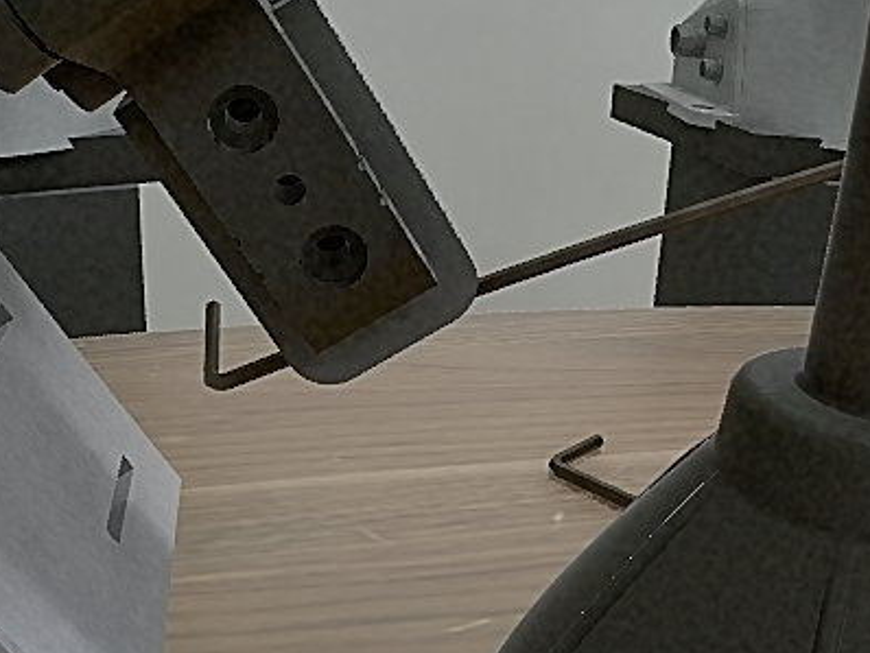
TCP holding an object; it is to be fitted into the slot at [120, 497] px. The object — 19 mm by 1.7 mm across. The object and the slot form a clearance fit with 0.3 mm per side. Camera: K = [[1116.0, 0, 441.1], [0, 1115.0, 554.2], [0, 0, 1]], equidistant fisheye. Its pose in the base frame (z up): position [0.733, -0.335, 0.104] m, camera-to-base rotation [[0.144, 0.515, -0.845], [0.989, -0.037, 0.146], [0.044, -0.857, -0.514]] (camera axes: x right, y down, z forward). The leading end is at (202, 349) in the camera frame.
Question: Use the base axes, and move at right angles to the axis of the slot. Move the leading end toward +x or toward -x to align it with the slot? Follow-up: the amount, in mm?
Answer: +x, 6 mm
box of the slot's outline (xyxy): [105, 454, 133, 545]
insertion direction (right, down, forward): [-0.86, 0.49, 0.15]
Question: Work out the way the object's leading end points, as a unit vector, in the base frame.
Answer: [-0.02, -0.93, -0.36]
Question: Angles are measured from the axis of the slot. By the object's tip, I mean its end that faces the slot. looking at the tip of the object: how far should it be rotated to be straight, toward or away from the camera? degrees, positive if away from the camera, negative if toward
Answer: +3°
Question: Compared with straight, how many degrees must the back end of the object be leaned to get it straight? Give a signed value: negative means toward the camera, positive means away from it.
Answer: -3°
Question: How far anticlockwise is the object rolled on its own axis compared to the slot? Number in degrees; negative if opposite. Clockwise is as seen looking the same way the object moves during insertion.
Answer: +11
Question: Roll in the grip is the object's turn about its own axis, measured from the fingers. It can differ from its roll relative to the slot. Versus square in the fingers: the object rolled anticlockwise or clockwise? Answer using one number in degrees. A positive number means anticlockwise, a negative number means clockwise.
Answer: +10
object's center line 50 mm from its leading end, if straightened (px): (566, 129)
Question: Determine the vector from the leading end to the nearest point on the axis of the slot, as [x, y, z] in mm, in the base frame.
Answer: [5.6, 4.4, -6.9]
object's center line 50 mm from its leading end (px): (598, 205)
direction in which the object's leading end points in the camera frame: [-0.94, 0.34, 0.06]
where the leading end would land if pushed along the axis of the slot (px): (85, 427)
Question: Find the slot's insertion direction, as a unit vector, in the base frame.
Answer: [0.00, -0.84, -0.54]
